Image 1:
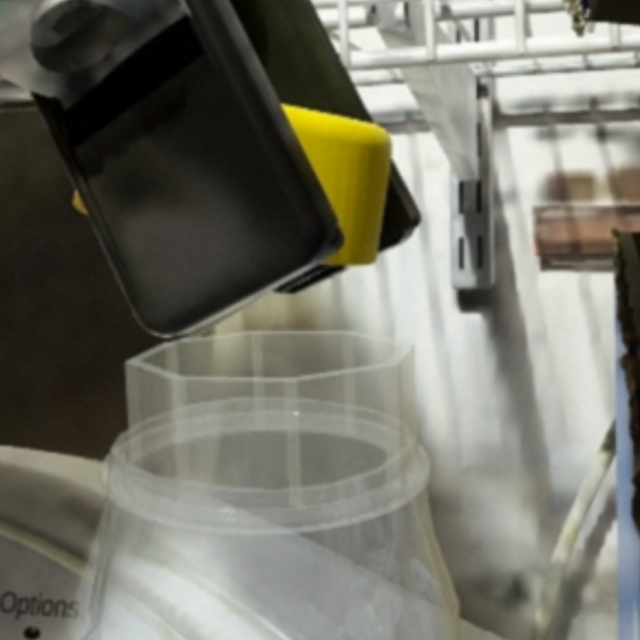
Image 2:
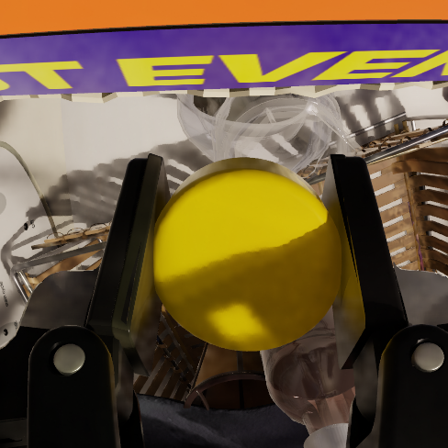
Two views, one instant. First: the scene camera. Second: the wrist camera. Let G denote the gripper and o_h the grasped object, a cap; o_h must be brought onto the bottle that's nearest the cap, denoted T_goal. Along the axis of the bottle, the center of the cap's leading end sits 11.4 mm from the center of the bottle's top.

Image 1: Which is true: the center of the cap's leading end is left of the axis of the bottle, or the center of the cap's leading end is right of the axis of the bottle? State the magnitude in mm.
Left, 4.6 mm

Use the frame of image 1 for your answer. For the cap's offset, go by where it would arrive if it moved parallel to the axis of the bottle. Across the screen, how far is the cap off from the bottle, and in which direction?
4.6 mm to the left

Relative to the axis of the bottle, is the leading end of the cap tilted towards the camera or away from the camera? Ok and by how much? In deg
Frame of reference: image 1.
Away, 1°

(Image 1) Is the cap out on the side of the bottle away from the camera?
Yes

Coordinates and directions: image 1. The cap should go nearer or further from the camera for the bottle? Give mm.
Nearer, 15.2 mm.

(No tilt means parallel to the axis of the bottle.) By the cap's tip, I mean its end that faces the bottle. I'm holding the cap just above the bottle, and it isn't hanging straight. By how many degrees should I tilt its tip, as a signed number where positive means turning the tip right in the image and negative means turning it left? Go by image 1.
13°

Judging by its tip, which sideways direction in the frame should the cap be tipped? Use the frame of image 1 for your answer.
Right
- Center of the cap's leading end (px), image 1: [225, 235]
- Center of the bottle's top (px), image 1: [271, 351]
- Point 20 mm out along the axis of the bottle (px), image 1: [263, 160]
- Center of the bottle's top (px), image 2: [300, 178]
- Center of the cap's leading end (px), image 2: [246, 242]
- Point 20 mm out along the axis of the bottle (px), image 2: [318, 215]
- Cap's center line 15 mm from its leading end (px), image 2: [246, 265]
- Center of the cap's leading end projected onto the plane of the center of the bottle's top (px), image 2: [243, 219]
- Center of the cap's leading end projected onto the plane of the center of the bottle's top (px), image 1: [229, 330]

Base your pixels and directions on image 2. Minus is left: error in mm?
-14.7 mm
